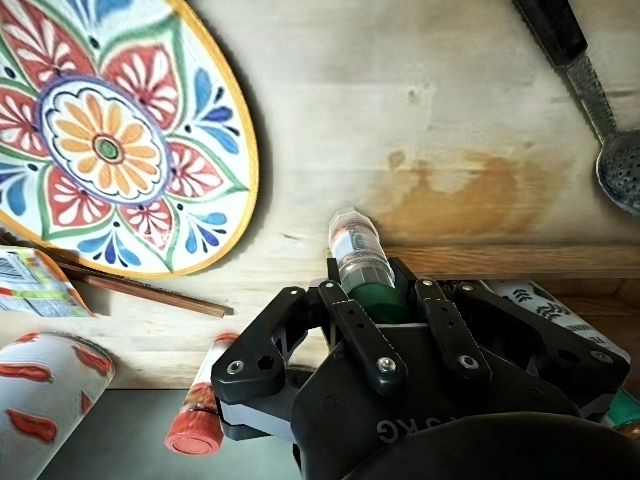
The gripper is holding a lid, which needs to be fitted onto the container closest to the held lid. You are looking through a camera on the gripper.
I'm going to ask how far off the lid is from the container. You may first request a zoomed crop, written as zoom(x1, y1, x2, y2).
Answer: zoom(320, 270, 430, 380)
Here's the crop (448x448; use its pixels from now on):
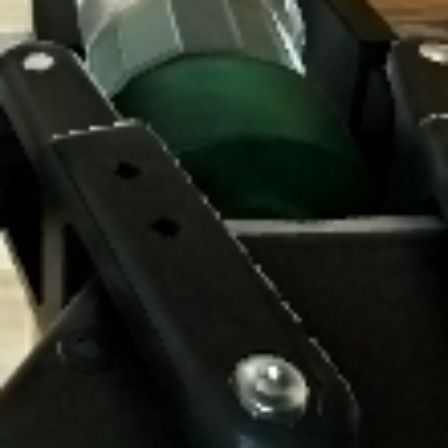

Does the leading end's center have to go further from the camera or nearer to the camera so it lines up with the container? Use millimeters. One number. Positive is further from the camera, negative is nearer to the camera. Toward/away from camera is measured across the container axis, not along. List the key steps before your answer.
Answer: Leading end at [210, 155], container at [204, 130]
Gap along the axis ≈ 2.9 mm
Pushed straight on, it lands at [206, 141]
Its miss has a component of 11.2 px further from the camera
Scale that way ≈ 4.75 px/mm
Offset = 11.2 / 4.75 = 2.4 mm
Answer: -2.4
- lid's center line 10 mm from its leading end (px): [225, 209]
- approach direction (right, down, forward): [-0.01, -0.48, 0.87]
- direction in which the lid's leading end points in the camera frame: [0.00, -0.50, 0.87]
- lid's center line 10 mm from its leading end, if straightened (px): [225, 208]
